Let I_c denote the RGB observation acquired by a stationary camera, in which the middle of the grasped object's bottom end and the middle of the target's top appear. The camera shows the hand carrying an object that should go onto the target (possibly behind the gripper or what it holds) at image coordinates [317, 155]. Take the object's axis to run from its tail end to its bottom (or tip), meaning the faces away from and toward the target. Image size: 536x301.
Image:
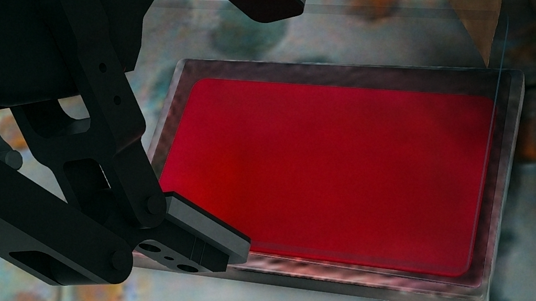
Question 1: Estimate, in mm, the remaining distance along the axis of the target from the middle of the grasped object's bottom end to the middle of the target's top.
27 mm
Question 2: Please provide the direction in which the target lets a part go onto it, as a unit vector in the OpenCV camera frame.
[0.24, 0.50, 0.84]
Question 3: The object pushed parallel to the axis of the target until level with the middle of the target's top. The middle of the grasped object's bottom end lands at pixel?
(304,163)
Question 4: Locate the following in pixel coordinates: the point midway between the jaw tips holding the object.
(265,131)
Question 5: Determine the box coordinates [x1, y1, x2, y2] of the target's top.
[123, 50, 513, 287]
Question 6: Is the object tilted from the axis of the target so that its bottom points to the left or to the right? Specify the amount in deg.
0°
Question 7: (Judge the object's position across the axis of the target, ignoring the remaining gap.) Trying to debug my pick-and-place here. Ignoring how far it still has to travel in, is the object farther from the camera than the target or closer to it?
Closer
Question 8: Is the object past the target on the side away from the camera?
No
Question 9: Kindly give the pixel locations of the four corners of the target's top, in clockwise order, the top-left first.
(186,50), (513,72), (480,287), (123,238)
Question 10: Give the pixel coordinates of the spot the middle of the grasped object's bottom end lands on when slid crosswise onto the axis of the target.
(300,113)
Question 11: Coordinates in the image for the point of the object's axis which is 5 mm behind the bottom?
(284,114)
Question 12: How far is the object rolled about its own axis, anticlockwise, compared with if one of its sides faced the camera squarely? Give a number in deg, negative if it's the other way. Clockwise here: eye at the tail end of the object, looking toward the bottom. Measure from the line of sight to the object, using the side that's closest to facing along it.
-31
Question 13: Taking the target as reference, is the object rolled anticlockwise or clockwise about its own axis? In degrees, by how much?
1° anticlockwise
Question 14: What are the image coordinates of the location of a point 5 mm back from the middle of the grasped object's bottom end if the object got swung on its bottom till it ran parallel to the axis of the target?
(283,113)
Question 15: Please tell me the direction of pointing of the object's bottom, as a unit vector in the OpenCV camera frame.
[0.21, 0.43, 0.88]
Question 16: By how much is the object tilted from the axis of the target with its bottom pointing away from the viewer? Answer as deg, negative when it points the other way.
5
